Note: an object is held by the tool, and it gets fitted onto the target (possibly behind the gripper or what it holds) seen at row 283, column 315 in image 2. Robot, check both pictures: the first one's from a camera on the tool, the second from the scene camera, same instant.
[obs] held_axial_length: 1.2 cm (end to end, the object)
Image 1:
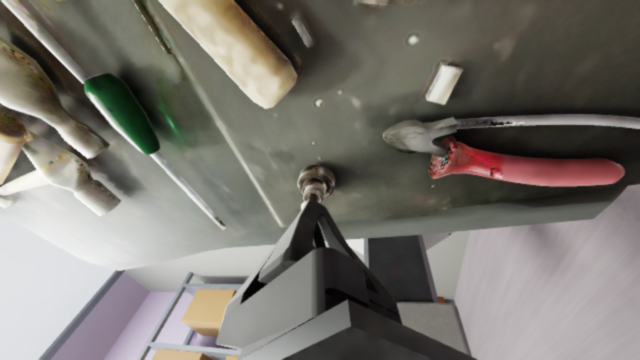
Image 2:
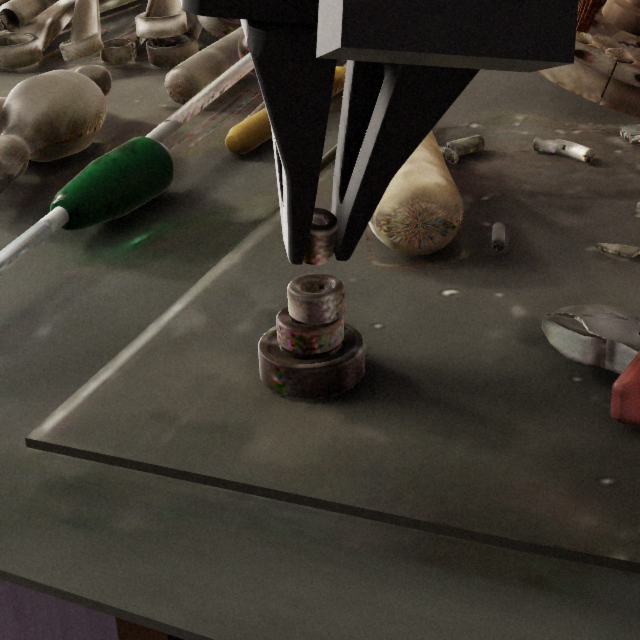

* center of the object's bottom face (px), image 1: (308, 204)
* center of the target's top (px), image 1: (313, 199)
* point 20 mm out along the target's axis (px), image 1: (308, 219)
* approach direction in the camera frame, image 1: [0.13, -0.63, 0.77]
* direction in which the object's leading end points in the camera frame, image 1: [-0.16, -0.67, 0.72]
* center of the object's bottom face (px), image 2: (312, 254)
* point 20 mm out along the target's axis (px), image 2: (312, 217)
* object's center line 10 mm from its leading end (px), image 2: (317, 225)
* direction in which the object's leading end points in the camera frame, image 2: [-0.14, 0.75, 0.65]
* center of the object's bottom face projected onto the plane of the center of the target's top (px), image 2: (314, 279)
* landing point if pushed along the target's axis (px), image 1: (310, 197)
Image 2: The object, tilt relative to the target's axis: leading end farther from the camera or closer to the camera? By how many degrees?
farther, 14 degrees
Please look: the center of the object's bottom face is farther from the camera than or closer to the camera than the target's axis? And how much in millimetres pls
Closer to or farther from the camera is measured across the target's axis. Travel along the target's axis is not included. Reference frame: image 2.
farther, 2.7 mm
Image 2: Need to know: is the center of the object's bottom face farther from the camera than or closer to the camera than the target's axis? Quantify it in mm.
farther, 2.7 mm
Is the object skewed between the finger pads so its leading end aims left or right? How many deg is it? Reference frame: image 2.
0 degrees
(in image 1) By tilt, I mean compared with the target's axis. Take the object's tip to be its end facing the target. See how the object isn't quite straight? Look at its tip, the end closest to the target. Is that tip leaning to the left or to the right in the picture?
Left
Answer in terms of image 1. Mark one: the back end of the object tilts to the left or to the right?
right
